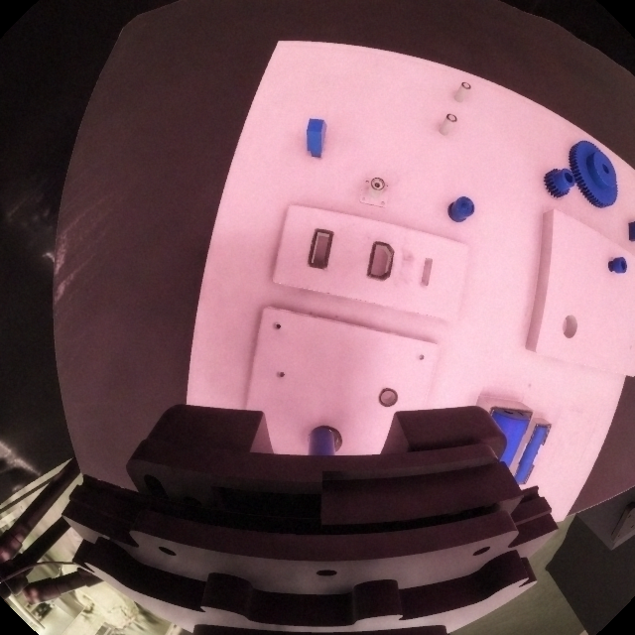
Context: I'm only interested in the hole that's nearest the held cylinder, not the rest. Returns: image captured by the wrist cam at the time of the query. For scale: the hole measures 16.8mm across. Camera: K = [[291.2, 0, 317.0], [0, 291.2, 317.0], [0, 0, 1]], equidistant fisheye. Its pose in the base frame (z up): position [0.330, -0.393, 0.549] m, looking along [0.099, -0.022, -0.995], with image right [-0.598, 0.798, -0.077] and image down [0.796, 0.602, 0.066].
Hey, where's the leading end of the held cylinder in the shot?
(321, 437)
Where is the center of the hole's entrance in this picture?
(325, 440)
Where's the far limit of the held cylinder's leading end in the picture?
(319, 448)
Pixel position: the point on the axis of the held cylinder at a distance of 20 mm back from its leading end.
(321, 453)
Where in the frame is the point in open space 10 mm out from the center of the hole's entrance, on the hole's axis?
(324, 447)
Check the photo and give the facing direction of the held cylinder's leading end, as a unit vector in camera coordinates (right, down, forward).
[0.01, -0.09, 1.00]
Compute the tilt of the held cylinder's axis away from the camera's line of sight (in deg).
29°
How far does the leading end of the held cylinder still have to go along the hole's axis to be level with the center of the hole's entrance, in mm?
2.3 mm
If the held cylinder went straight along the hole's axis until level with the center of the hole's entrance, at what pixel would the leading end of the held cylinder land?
(321, 436)
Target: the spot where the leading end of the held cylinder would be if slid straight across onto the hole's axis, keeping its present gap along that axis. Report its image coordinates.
(325, 442)
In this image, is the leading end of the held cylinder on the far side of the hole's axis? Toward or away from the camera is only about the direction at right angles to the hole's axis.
no
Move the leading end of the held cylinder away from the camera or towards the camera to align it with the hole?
away
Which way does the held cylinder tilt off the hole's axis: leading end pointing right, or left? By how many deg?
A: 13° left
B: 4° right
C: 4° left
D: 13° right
C
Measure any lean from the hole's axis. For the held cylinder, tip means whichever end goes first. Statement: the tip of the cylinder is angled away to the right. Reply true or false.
false
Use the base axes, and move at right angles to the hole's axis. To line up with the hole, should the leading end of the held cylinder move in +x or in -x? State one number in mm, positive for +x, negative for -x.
1.0
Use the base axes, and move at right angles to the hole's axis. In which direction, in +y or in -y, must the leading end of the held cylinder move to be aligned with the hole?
+y
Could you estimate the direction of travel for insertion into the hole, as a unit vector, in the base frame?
[0.00, 0.00, -1.00]
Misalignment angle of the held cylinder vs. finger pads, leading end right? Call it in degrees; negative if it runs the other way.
0
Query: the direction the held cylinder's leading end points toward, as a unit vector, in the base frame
[0.02, -0.07, -1.00]
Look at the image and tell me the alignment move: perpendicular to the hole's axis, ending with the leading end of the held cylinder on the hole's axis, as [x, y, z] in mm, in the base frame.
[1.0, 3.8, 0.0]
